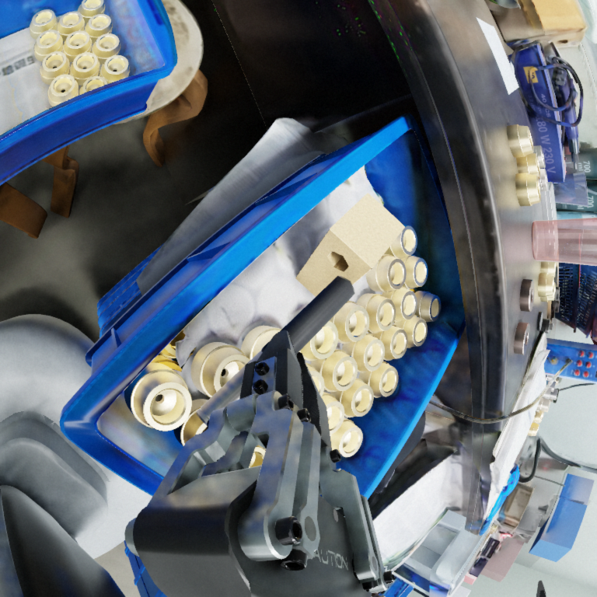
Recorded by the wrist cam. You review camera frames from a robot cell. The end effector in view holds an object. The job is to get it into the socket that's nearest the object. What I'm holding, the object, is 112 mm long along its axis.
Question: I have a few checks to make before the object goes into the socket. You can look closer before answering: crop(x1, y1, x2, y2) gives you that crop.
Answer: crop(250, 220, 440, 410)
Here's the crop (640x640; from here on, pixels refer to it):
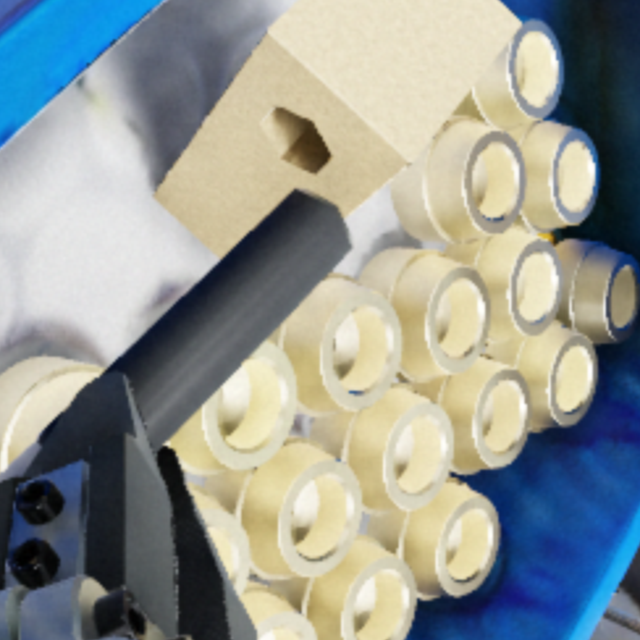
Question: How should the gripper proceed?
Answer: Swing the object's tail end 4° right, pivoting on its leading end. Shift the object 1.35 cm left and 1.25 cm away from the camera. Then guide it straight in.
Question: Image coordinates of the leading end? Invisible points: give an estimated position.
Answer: (321, 219)
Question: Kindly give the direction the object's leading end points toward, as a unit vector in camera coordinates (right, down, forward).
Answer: [0.66, -0.62, 0.42]
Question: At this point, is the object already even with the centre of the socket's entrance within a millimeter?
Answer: no
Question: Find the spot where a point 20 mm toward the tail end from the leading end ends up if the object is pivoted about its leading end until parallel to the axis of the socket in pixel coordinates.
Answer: (256, 295)
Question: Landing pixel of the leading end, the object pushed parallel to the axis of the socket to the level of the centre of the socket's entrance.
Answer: (372, 158)
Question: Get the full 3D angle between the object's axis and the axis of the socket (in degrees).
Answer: 4
